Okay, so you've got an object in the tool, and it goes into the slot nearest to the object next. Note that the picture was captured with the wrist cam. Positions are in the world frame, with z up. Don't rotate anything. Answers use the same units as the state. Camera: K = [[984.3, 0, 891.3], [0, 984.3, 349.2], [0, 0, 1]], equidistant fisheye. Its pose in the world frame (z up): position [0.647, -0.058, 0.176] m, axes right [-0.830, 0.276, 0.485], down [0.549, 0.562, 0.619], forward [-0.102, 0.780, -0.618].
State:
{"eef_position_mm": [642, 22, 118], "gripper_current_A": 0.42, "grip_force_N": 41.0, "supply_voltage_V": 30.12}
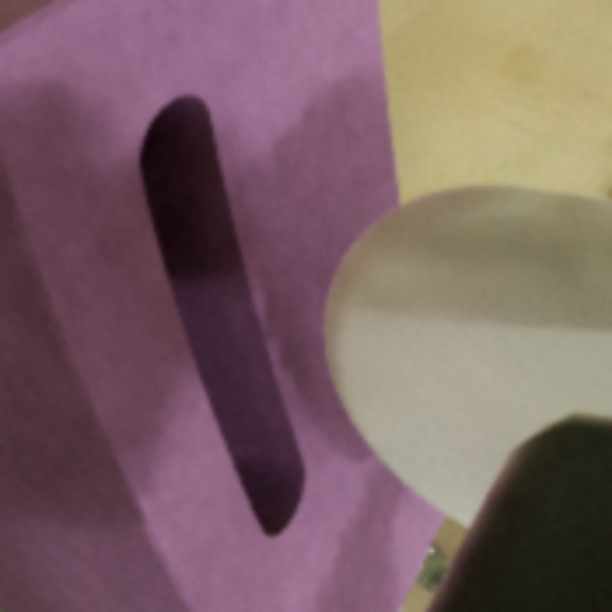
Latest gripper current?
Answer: 0.42 A
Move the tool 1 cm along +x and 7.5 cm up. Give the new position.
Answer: [652, 22, 193]
